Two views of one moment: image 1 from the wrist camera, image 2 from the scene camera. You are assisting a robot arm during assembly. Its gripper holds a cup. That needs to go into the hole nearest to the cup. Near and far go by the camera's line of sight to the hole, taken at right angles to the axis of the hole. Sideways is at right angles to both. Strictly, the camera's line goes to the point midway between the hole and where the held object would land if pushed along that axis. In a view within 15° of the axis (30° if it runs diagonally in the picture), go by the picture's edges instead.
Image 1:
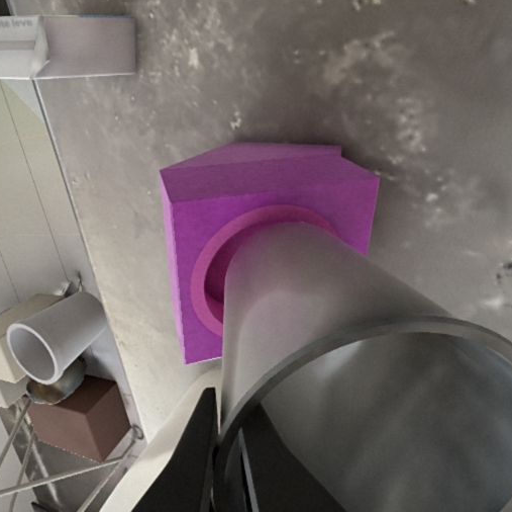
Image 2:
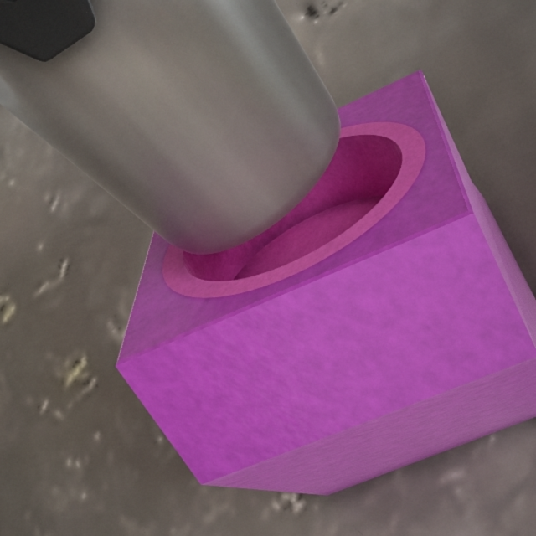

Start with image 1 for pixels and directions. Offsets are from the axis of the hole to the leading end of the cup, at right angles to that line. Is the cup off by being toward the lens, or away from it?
Toward the lens, 2.7 mm.

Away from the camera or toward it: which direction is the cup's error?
Toward the camera.

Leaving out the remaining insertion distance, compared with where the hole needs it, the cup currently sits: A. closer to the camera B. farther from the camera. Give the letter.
A

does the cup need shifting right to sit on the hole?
no

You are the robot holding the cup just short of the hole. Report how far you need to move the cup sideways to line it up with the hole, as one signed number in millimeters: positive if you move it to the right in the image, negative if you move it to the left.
-7.0 mm

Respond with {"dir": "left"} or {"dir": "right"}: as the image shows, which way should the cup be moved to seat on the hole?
{"dir": "left"}

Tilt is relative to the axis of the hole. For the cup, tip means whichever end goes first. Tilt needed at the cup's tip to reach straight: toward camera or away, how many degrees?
Toward, 12°

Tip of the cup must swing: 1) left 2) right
1
